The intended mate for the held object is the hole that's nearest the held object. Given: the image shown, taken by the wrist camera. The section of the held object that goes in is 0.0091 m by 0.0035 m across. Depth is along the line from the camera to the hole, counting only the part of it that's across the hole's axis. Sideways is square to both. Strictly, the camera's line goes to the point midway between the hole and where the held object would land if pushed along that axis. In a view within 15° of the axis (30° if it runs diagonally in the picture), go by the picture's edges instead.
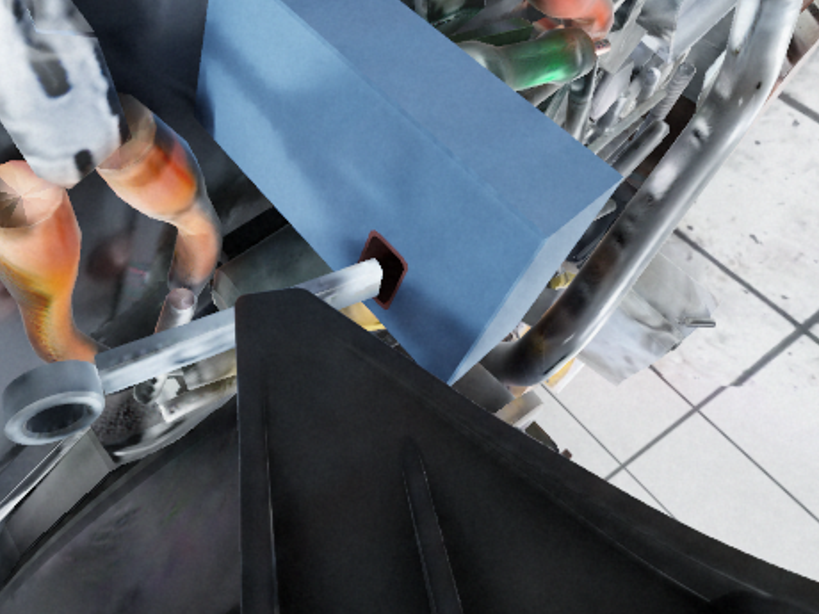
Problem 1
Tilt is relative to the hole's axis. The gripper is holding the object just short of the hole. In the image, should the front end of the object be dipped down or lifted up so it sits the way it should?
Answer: up
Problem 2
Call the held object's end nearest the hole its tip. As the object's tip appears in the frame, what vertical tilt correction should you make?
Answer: Tip tilted up
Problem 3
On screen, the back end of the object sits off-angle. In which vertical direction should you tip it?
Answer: Down
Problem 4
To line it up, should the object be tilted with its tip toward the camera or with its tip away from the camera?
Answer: Tilt it 16° with its tip away from the camera.
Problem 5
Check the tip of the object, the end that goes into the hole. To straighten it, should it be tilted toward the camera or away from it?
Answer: Away from it
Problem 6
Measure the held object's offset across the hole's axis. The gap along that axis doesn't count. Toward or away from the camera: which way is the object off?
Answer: Toward the camera
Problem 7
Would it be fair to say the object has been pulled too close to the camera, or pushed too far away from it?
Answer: pulled
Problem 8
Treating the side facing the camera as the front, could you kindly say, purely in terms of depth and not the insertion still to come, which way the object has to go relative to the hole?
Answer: Toward the back
